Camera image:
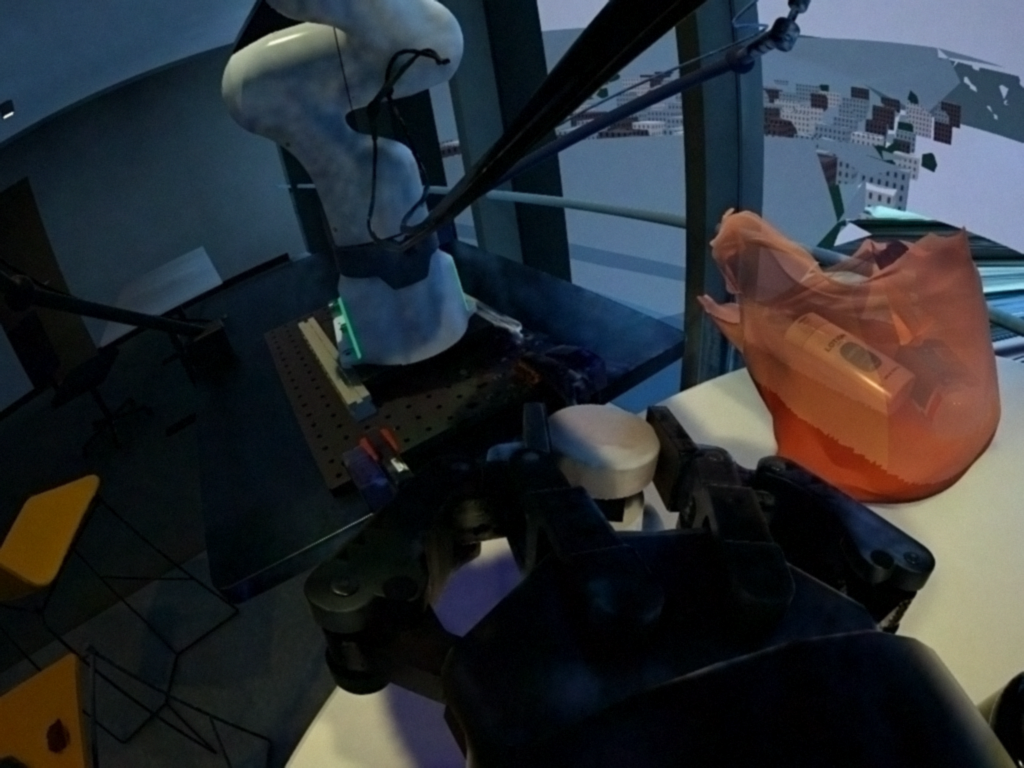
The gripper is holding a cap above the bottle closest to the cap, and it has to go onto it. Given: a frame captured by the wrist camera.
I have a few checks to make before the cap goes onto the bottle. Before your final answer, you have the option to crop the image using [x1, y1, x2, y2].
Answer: [490, 370, 700, 580]
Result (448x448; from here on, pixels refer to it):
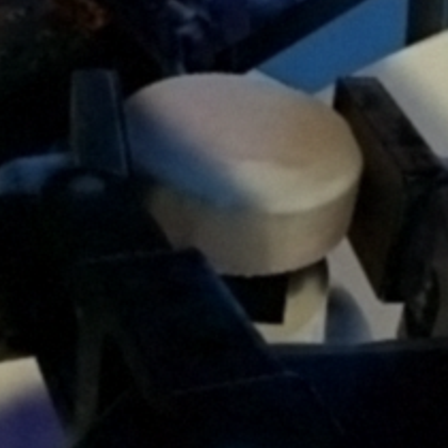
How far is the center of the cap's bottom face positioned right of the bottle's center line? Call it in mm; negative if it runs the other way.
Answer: 0.5
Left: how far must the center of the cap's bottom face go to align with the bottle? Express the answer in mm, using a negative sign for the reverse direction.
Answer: 0.5
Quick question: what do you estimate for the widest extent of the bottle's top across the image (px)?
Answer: 202
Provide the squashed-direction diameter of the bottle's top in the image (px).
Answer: 151
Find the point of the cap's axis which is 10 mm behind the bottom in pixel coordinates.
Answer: (237, 145)
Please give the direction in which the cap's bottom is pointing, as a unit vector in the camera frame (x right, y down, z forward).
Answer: [-0.05, 0.89, 0.45]
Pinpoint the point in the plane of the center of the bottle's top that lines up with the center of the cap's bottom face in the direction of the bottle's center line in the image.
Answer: (230, 265)
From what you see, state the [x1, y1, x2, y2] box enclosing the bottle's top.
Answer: [126, 202, 327, 352]
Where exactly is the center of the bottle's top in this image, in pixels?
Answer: (227, 272)
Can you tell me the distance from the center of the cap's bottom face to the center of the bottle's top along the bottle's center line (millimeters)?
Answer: 16.5
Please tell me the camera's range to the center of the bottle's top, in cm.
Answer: 17.7 cm
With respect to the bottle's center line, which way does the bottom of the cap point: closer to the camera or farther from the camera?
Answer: Closer
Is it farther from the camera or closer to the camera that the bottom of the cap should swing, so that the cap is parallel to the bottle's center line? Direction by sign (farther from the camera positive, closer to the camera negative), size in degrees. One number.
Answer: 9
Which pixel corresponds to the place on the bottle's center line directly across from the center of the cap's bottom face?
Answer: (226, 204)
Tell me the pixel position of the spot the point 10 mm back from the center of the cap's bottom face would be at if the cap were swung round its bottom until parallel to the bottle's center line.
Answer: (227, 151)
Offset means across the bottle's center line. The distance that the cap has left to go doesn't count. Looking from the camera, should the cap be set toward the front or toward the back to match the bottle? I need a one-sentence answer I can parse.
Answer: It should be set toward the front.
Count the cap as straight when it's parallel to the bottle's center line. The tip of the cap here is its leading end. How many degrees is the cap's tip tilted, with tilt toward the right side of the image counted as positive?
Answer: -9°
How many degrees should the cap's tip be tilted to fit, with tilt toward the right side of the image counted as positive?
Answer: 9°
